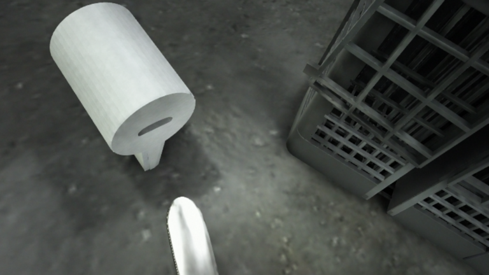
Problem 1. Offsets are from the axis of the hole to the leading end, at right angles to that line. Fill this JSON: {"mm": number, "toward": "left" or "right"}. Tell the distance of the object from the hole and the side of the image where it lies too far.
{"mm": 7.2, "toward": "left"}

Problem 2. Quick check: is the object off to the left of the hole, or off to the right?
It's off to the left.

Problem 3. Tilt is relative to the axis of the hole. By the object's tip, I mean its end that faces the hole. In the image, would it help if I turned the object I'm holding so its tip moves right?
No

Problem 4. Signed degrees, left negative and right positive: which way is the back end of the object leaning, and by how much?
-19°

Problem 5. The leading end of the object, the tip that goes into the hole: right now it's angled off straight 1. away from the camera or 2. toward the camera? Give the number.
1

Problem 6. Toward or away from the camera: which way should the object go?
Away from the camera

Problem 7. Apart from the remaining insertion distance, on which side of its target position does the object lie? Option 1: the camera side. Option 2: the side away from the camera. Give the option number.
1

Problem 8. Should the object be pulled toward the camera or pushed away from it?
pushed
